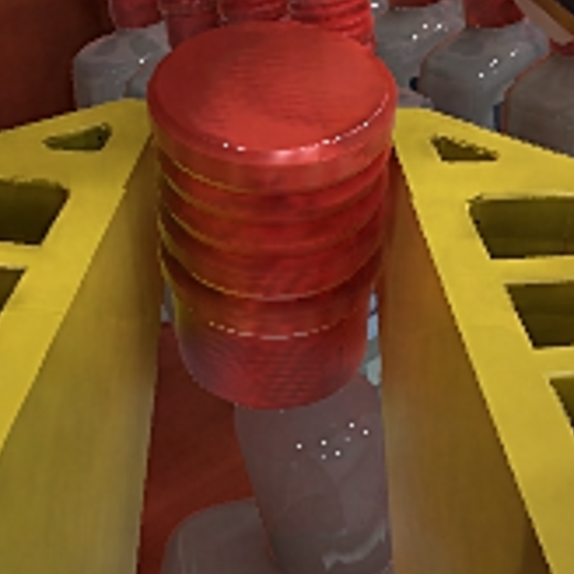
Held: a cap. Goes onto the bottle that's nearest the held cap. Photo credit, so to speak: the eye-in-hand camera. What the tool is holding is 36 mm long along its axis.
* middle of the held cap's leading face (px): (272, 340)
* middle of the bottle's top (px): (306, 409)
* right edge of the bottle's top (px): (379, 394)
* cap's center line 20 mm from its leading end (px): (271, 214)
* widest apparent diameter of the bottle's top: 147 px
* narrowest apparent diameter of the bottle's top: 100 px
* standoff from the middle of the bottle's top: 16.8 mm
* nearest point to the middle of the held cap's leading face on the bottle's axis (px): (287, 314)
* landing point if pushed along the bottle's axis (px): (293, 434)

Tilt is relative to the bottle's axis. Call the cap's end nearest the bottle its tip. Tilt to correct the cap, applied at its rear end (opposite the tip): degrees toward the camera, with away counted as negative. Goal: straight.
-9°

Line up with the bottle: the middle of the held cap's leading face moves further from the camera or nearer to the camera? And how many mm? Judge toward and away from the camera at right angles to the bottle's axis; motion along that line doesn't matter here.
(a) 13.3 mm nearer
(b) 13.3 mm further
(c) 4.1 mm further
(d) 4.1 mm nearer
c

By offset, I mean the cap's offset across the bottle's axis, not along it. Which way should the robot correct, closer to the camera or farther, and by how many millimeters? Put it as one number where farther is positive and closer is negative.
+4.1 mm

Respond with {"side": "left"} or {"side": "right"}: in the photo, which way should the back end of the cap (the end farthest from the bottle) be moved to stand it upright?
{"side": "left"}

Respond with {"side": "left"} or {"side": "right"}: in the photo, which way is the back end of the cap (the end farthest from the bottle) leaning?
{"side": "right"}
